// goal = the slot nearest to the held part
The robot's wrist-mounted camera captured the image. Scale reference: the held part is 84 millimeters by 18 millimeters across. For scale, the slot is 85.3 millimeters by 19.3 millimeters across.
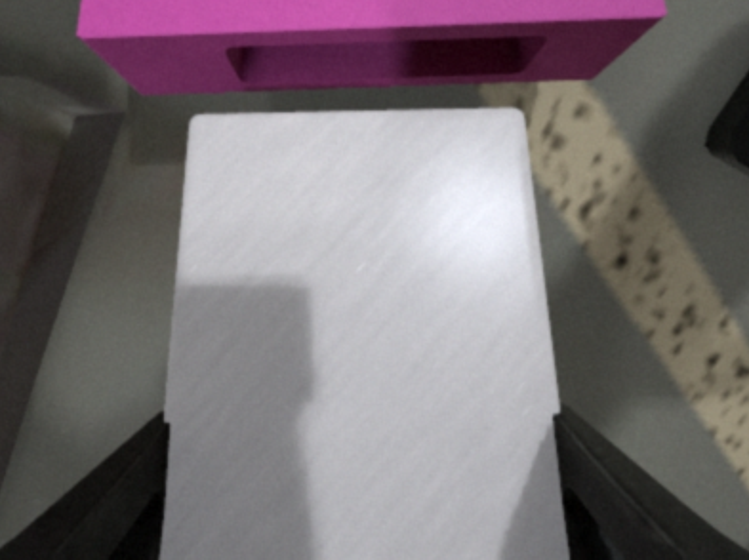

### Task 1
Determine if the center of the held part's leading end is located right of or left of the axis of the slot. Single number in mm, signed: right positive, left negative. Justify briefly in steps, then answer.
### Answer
Leading end at (355, 121), slot at (383, 61)
Gap along the axis ≈ 18.6 mm
Pushed straight in, it lands at (352, 59)
Its miss has a component of 30.0 px left
Scale that way ≈ 3.58 px/mm
Offset = 30.0 / 3.58 = 8.4 mm
Answer: -8.4
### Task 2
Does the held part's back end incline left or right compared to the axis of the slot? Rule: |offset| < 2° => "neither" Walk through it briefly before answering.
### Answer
Leading end at (355, 121)
50 mm back along its center line: (358, 316)
If it were straight, that would be at (361, 315)
The difference has a component of 3.3 px left
At about 4.17 px/mm, that's 3.3 / 4.17 = 0.8 mm
Its back end leans asin(0.8 / 50) = 1° that way, so its leading end points right
Answer: neither
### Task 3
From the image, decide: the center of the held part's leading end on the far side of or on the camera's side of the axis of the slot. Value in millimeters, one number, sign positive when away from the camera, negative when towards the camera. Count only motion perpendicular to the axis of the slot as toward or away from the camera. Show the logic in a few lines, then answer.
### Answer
Leading end at (355, 121), slot at (383, 61)
Gap along the axis ≈ 18.6 mm
Pushed straight in, it lands at (352, 59)
Its miss has a component of 4.3 px towards the camera
Scale that way ≈ 1.93 px/mm
Offset = 4.3 / 1.93 = 2.2 mm
Answer: -2.2
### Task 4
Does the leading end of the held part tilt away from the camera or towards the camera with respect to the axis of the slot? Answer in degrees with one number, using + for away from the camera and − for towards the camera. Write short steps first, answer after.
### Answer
If it were straight, the held part would be seen about 67° from end-on
It's seen about 66° from end-on
Its back end leans 67 - 66 = 1° towards the camera, so its leading end points away from the camera
Answer: 1
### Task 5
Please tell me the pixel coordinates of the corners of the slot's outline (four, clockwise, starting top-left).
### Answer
(221, 47), (551, 35), (521, 73), (241, 83)
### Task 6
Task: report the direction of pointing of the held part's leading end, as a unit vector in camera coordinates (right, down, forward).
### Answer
[-0.01, -0.97, 0.24]
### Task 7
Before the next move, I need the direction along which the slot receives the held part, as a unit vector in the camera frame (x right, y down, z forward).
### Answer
[-0.03, -0.97, 0.23]
